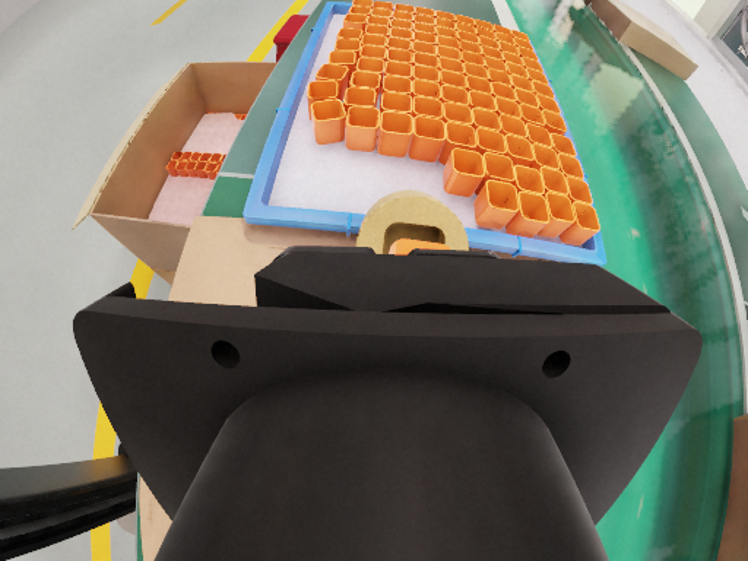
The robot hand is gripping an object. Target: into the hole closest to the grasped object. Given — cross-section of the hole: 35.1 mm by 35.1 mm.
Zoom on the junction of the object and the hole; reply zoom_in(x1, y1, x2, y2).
zoom_in(330, 160, 480, 310)
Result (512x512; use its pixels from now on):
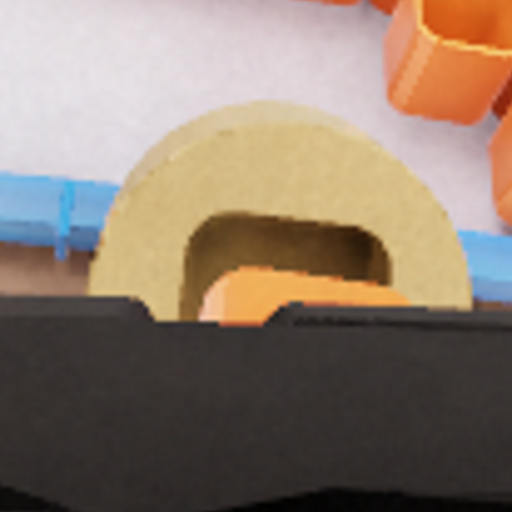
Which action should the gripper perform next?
It's lined up and straight, so guide it straight in.
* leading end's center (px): (301, 379)
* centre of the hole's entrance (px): (281, 320)
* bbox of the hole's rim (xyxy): [167, 206, 399, 427]
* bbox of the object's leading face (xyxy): [181, 260, 424, 491]
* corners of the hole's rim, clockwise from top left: (190, 206), (399, 231), (365, 427), (167, 406)
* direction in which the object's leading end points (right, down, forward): [0.05, -0.34, 0.94]
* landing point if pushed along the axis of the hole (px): (284, 321)
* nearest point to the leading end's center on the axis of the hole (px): (297, 377)
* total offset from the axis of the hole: 0.6 mm
